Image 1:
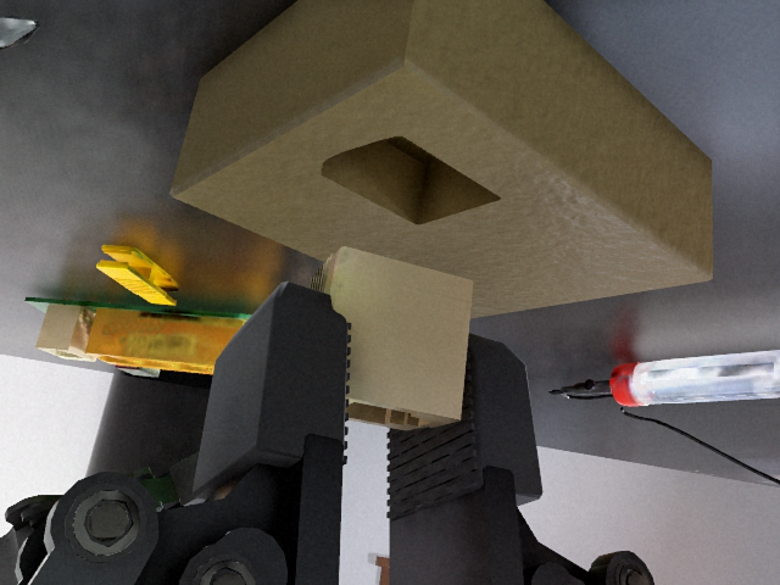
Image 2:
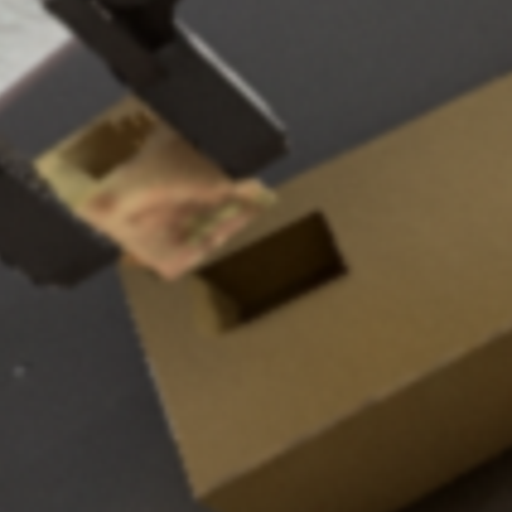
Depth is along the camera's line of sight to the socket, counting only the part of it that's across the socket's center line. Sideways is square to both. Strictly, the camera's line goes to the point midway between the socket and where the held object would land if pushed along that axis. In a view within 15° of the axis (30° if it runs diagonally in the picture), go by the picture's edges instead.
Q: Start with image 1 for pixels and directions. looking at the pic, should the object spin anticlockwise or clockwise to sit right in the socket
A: clockwise
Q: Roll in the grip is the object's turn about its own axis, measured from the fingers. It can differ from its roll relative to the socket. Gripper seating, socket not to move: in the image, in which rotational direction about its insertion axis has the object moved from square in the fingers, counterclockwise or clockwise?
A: Counterclockwise
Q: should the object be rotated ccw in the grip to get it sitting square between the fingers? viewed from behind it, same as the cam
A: no
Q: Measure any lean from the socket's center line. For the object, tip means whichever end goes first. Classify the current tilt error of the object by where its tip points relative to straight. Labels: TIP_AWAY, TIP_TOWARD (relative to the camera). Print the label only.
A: TIP_AWAY
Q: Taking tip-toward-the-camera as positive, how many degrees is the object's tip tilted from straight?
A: -2 degrees
